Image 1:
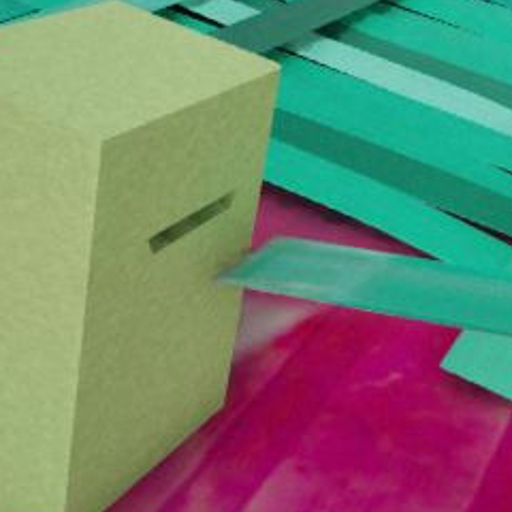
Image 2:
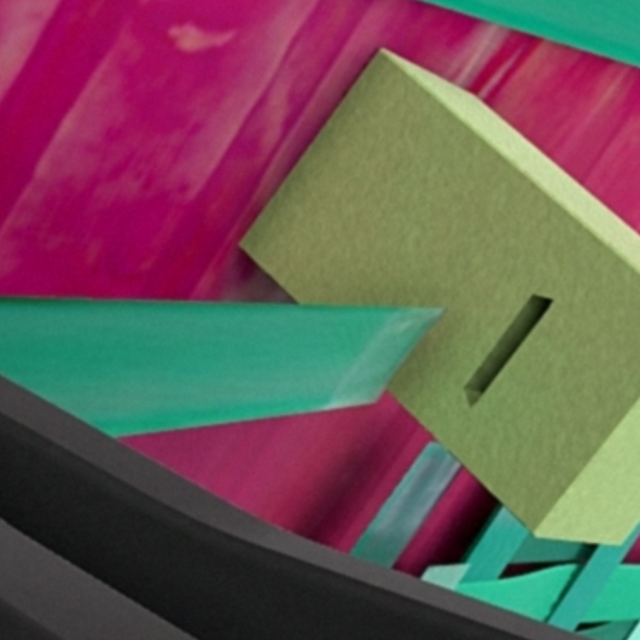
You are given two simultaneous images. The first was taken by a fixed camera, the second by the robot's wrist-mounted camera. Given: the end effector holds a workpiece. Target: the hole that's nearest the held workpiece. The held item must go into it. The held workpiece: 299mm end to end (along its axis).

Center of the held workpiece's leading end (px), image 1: x=242, y=257
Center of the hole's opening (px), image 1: x=194, y=221
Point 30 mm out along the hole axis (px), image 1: x=399, y=306
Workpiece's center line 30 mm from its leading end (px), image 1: x=434, y=292
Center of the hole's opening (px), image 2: x=504, y=348
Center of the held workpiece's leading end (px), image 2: x=410, y=354
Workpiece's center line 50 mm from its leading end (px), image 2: x=264, y=360
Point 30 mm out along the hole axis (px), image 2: x=384, y=313
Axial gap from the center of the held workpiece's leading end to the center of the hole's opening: 2.6 mm
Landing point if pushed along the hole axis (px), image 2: x=420, y=357
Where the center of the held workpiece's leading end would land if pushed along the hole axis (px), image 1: x=226, y=250
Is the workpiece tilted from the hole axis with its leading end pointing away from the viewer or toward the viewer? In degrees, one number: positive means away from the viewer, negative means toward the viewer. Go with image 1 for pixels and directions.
10
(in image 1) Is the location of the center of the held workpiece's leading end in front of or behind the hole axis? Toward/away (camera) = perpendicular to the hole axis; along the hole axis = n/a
Behind
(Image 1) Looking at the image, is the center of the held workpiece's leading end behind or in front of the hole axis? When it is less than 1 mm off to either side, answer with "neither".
Behind
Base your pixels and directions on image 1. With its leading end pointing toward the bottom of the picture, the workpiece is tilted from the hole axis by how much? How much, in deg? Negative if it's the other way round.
11
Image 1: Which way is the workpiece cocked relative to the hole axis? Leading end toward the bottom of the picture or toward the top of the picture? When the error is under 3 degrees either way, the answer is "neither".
Down
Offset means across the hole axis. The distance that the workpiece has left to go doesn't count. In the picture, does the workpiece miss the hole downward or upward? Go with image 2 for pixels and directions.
It misses downward in the picture.
